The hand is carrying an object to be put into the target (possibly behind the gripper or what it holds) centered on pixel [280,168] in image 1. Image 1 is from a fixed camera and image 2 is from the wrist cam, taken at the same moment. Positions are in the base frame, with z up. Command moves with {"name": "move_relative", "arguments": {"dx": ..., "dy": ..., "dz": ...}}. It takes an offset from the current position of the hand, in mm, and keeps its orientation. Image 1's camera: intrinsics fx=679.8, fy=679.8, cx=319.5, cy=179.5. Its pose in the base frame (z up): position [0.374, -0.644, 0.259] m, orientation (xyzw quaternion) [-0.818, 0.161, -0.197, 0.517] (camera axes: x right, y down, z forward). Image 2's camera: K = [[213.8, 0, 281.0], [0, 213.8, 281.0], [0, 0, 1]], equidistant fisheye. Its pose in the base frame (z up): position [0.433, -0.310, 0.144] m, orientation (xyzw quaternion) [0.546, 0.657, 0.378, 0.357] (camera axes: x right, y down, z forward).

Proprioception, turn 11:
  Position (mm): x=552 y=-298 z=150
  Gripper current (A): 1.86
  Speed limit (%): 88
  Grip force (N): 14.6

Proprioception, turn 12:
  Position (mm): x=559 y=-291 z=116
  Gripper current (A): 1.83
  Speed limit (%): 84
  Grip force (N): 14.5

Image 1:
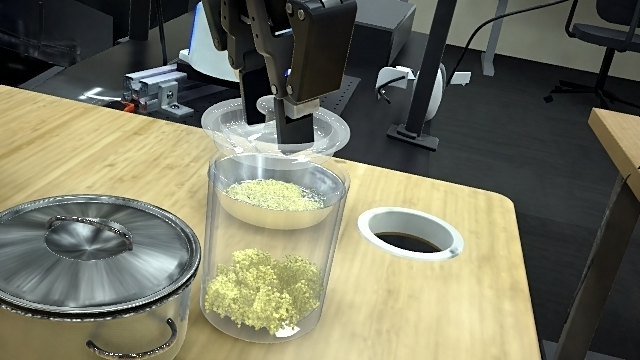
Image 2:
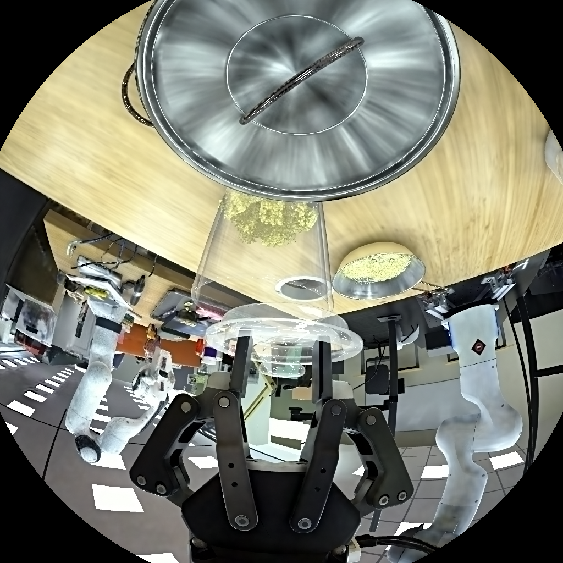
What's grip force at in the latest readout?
14.5 N

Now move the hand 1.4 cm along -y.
{"name": "move_relative", "arguments": {"dx": 0, "dy": -14, "dz": 0}}

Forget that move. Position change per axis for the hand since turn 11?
x=7 y=7 z=-34
